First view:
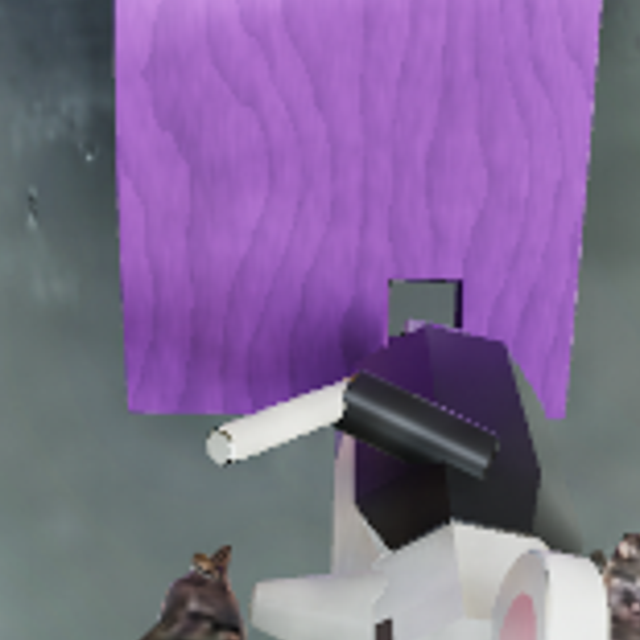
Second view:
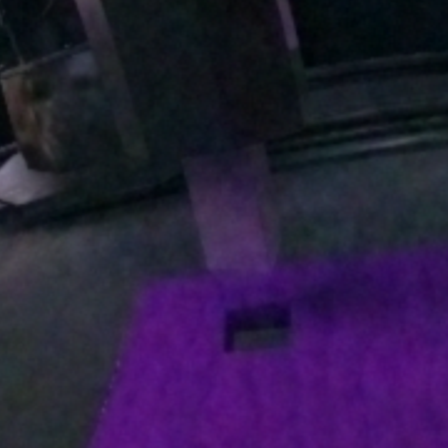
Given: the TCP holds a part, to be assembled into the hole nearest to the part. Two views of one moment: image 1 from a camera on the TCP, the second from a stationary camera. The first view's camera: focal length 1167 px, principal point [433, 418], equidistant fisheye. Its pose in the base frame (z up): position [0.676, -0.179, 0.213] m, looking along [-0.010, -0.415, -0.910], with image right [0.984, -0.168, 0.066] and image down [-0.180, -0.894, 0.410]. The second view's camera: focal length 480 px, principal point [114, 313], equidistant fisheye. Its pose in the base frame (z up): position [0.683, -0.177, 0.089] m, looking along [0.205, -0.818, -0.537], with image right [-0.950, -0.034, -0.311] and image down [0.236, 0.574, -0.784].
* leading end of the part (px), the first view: [428, 344]
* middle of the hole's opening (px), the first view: [423, 315]
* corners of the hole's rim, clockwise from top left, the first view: [388, 279], [462, 281], [458, 350], [385, 348]
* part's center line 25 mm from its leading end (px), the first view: [439, 421]
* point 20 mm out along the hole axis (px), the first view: [431, 360]
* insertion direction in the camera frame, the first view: [-0.07, -0.41, 0.91]
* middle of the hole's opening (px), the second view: [259, 324]
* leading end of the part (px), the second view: [249, 275]
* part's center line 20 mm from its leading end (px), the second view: [225, 156]
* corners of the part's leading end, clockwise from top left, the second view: [232, 263], [278, 262], [268, 288], [219, 288]
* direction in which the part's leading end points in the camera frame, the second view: [0.29, 0.82, 0.49]
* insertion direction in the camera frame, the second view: [0.31, 0.78, 0.54]
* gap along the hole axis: 9 mm
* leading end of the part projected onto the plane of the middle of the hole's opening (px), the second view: [258, 319]
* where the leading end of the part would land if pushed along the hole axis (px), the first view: [425, 324]
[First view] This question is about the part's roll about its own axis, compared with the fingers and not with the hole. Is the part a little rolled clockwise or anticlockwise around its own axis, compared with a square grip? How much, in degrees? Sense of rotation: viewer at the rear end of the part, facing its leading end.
12° clockwise
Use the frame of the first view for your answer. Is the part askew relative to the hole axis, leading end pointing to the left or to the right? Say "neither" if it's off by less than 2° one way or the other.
neither
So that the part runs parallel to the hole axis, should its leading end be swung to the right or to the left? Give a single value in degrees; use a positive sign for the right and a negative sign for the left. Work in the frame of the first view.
-1
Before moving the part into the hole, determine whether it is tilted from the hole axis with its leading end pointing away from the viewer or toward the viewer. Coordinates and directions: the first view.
toward
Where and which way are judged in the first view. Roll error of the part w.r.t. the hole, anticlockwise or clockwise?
clockwise
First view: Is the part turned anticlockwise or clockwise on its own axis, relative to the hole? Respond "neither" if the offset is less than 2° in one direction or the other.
clockwise
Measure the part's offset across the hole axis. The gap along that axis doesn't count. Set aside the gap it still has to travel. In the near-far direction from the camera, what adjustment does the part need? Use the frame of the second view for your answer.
Move it nearer the camera.
